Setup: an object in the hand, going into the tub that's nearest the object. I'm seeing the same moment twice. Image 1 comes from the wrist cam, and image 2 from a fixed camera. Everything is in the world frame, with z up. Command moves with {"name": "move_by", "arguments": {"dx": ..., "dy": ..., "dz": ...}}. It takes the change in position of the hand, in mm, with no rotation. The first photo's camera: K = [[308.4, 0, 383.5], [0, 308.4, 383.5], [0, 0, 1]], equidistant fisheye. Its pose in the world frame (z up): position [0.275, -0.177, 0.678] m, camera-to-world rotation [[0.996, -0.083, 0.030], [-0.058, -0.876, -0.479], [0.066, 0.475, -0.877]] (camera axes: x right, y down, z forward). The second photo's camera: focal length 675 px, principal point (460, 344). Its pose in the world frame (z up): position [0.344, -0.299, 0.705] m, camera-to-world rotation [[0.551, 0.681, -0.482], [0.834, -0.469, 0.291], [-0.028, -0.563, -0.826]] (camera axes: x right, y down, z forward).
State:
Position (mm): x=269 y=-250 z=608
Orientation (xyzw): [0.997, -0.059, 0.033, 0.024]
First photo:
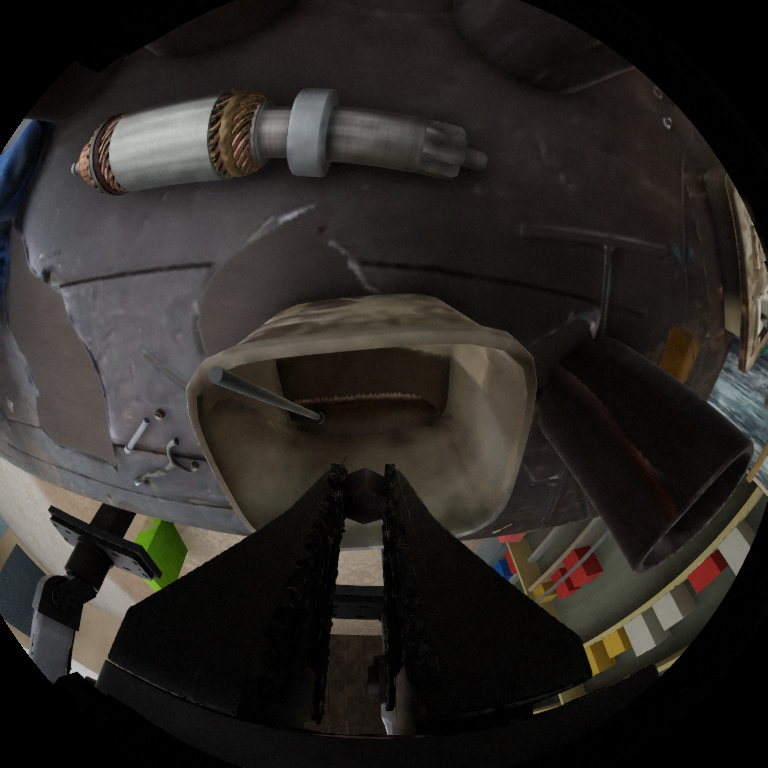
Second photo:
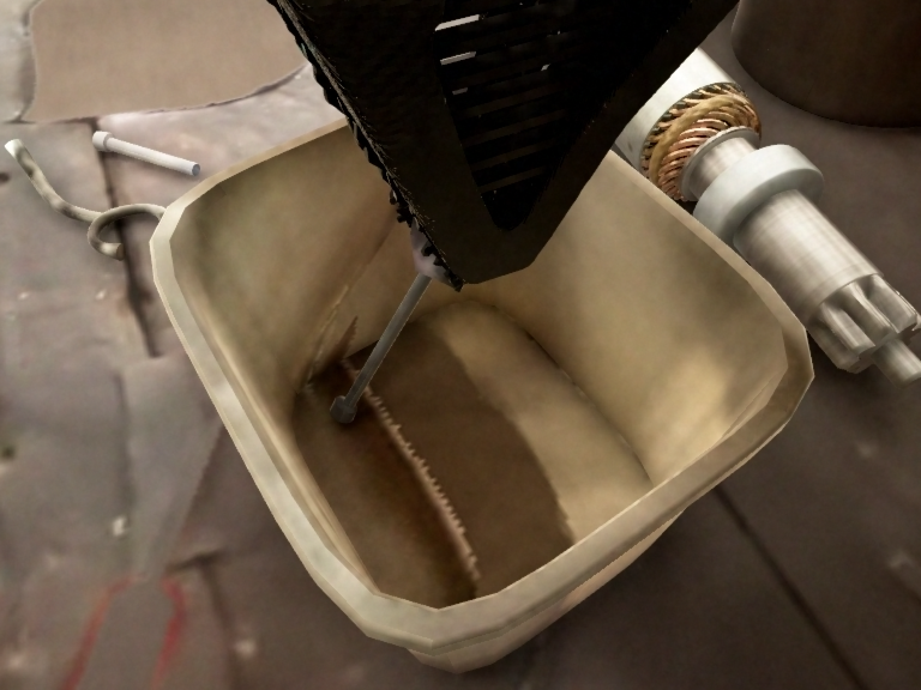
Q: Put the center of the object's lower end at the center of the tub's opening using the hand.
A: {"name": "move_by", "arguments": {"dx": 1, "dy": -1, "dz": -7}}
